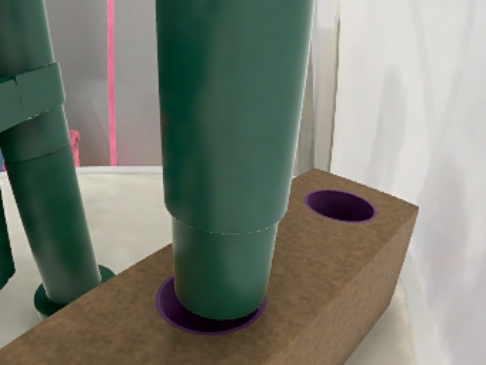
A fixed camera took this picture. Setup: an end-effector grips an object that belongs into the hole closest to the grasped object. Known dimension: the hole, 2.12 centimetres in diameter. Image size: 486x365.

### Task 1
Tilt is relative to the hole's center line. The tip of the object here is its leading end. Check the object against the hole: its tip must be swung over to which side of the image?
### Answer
Right
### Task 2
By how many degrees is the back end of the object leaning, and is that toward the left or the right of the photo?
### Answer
3°, toward the right.
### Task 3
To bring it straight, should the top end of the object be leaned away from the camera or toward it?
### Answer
Lean it 5 degrees away from the camera.
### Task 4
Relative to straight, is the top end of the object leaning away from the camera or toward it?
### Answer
It leans 5 degrees toward the camera.
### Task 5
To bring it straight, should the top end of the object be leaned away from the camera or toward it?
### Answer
Lean it 5 degrees away from the camera.
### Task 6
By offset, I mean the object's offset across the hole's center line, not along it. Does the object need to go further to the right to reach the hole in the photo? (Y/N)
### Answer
N
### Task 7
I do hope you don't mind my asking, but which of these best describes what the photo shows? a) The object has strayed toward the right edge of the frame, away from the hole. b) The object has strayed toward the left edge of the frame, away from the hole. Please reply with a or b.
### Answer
a
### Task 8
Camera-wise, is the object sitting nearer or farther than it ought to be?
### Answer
nearer
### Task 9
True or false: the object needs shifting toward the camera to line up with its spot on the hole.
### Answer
False
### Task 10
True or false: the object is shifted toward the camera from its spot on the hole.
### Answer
True
